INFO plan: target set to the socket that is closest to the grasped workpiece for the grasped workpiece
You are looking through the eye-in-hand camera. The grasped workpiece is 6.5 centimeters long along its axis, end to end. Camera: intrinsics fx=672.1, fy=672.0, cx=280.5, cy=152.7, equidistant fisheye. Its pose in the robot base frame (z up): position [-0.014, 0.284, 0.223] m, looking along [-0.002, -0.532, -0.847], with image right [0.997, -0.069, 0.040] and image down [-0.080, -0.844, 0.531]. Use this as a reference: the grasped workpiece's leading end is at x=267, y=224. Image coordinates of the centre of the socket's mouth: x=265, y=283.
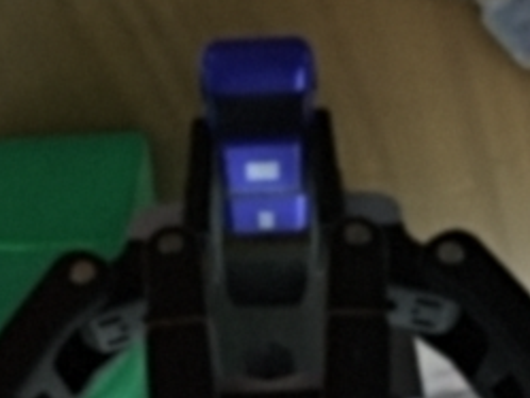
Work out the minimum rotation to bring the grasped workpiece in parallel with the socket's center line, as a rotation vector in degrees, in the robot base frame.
[0, 0, -1]

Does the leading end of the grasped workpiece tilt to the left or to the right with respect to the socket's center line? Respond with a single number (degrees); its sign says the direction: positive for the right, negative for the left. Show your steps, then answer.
Leading end at x=267, y=224
50 mm back along its center line: x=259, y=92
If it were straight, that would be at x=264, y=92
The difference has a component of 5.0 px to the left
At about 4.21 px/mm, that's 5.0 / 4.21 = 1.2 mm
Its tail end leans asin(1.2 / 50) = 1° that way, so its leading end points to the right
Answer: +1

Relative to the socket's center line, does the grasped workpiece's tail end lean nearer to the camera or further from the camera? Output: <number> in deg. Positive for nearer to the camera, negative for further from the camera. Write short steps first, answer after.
If it were straight, the grasped workpiece would be seen about 39° from end-on
It's seen about 39° from end-on
Its tail end leans 39 - 39 = 0°
Answer: 0

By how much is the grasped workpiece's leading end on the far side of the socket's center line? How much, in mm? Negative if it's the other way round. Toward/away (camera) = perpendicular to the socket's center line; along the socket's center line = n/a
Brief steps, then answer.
Leading end at x=267, y=224, socket at x=265, y=283
Gap along the axis ≈ 34.8 mm
Pushed straight in, it lands at x=268, y=290
Its miss has a component of 7.0 px nearer to the camera
Scale that way ≈ 2.5 px/mm
Offset = 7.0 / 2.5 = 2.8 mm
Answer: -2.8
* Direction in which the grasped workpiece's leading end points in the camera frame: [0.02, 0.70, 0.71]
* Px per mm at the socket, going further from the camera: 2.5
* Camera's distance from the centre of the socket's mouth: 22.6 cm
